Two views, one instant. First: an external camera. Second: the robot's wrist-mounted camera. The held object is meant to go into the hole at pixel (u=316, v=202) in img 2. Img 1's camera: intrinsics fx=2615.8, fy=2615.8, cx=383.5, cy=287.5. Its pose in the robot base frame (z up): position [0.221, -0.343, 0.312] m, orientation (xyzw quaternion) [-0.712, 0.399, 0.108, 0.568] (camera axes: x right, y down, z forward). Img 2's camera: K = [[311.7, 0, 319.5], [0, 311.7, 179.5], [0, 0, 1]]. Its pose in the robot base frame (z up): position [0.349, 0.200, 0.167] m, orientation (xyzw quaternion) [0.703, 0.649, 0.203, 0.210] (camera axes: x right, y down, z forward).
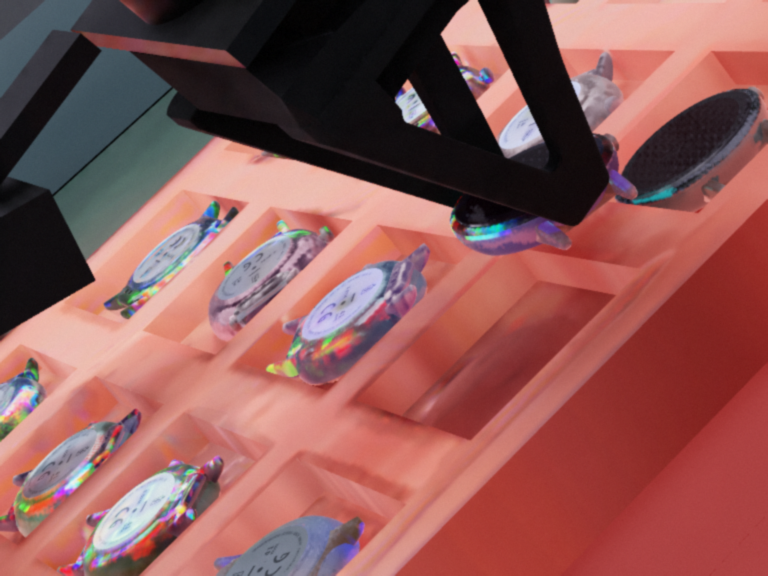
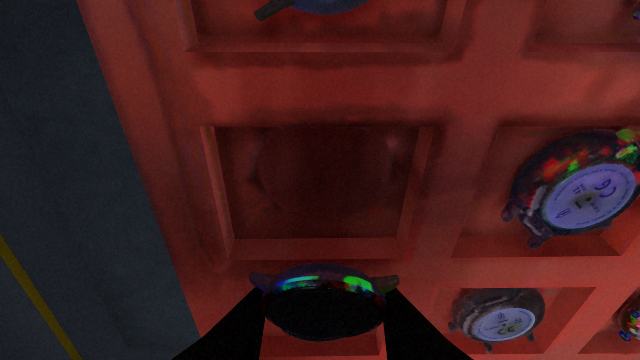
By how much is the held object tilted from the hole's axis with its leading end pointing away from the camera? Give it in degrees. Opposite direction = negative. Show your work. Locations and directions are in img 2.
If it were straight, the held object would be seen about 53° from end-on
It's seen about 62° from end-on
Its rear end leans 62 - 53 = 9° further from the camera, so its leading end points nearer to the camera
Answer: -9

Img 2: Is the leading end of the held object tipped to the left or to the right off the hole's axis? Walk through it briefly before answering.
Leading end at (324, 286)
10 mm back along its center line: (323, 314)
If it were straight, that would be at (325, 311)
The difference has a component of 2.0 px to the left
At about 2.96 px/mm, that's 2.0 / 2.96 = 0.7 mm
Its rear end leans asin(0.7 / 10) = 4° that way, so its leading end points to the right
Answer: Right

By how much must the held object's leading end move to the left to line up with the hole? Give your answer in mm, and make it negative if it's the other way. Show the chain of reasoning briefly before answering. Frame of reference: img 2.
Leading end at (324, 286), hole at (316, 202)
Gap along the axis ≈ 10.8 mm
Pushed straight in, it lands at (323, 263)
Its miss has a component of 6.3 px to the right
Scale that way ≈ 2.75 px/mm
Offset = 6.3 / 2.75 = 2.3 mm
Answer: 2.3

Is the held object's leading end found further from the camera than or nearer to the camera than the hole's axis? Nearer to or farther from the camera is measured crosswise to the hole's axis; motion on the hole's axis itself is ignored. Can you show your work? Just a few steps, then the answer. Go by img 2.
Img 2: leading end at (324, 286), hole at (316, 202)
Img 1: leading end at (548, 216), hole at (493, 338)
Let g be the gap along the axis, d the offset away from img 2's camera, and s the offset to the right in img 2
s ≈ 2.3 mm
In img 2 it looks 30.3 mm out along the axis: 0.62 g + 0.79 d - 0.01 s = 30.3
In img 1 it looks 14.0 mm out along the axis: 0.93 g + 0.1 d + 0.36 s = 14.0
Solving: g = 11.0 mm, d = 29.8 mm
Answer: Further
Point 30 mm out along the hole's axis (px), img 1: (416, 245)
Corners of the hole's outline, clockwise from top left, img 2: (197, 124), (435, 126), (403, 259), (227, 259)
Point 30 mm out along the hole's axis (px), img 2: (316, 274)
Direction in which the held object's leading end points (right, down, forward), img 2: [0.05, -0.69, 0.73]
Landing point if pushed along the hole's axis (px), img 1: (574, 249)
